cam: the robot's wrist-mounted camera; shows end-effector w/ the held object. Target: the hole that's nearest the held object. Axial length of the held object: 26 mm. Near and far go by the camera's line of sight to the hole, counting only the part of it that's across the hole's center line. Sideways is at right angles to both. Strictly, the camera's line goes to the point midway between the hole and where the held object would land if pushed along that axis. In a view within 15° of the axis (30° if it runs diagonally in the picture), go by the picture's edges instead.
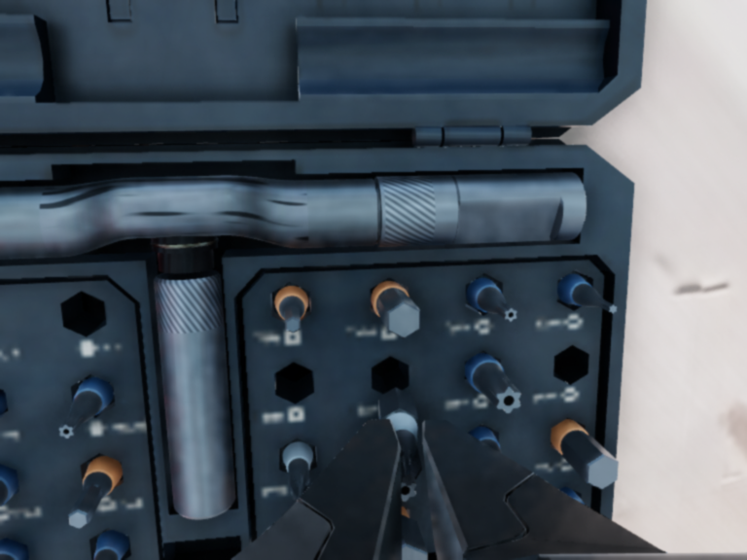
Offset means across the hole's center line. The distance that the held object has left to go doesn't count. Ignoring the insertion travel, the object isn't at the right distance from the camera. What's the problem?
It's too far from the camera.
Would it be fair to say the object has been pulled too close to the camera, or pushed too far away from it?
pushed
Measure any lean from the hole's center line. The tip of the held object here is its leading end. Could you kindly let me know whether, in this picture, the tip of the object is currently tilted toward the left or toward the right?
The tip is tilted toward the right.
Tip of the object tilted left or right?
Right
